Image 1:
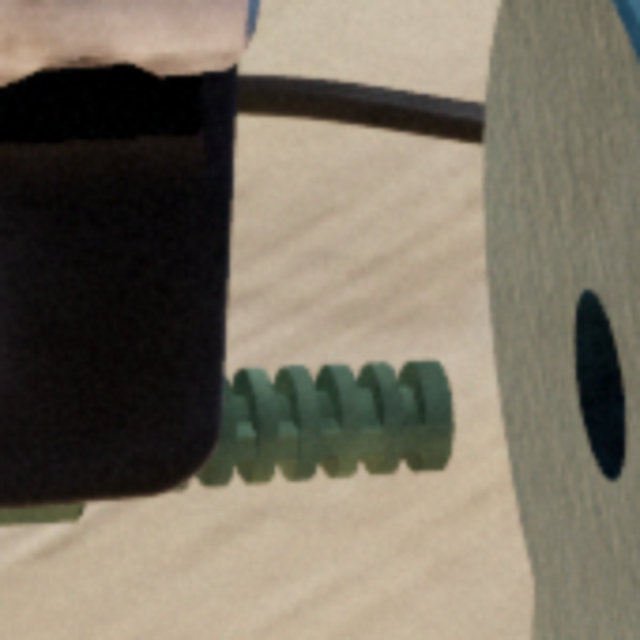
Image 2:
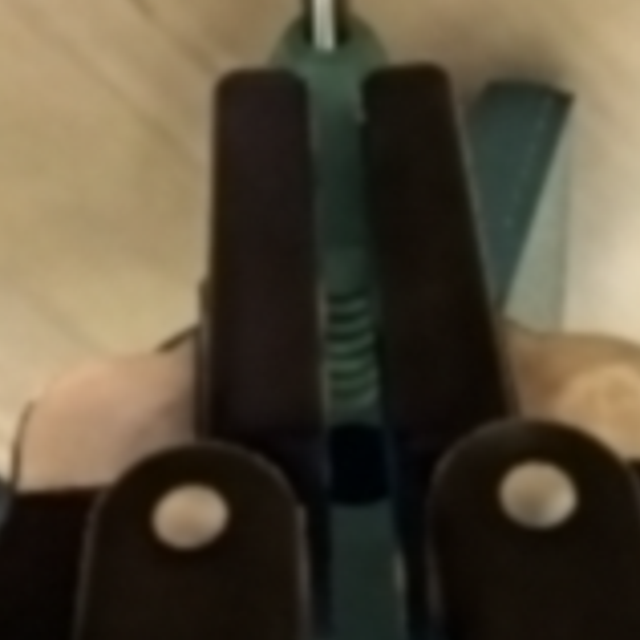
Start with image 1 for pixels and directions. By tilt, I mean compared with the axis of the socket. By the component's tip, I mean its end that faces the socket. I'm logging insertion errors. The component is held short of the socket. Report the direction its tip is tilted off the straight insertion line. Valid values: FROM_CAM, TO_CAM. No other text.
FROM_CAM
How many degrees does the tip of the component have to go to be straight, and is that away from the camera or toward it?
3°, toward the camera
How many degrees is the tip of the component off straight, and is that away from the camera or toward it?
3°, away from the camera
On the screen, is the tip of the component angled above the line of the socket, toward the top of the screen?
No
